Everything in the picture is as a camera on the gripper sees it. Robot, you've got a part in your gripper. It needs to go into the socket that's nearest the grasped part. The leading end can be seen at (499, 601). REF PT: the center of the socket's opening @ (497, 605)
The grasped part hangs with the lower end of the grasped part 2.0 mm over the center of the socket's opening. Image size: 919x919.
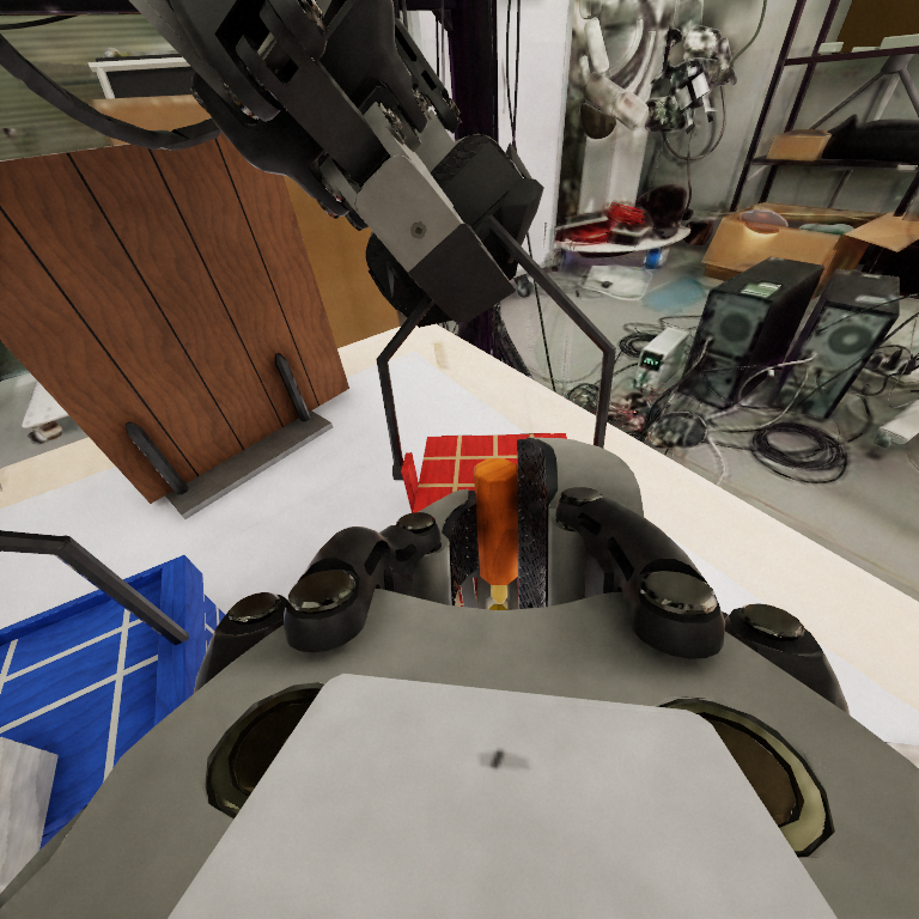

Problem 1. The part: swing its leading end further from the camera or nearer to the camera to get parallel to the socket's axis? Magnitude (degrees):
12° further

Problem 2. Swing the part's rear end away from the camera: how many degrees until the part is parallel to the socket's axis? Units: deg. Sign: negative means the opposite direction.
-12
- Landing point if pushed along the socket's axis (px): (499, 603)
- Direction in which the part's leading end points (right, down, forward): [0.07, 0.85, 0.51]

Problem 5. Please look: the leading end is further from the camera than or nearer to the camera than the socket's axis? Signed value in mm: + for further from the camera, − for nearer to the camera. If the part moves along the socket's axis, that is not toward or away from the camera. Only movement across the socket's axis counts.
+0.5

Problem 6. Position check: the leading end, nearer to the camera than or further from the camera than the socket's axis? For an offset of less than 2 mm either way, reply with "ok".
ok
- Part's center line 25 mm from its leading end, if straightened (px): (498, 563)
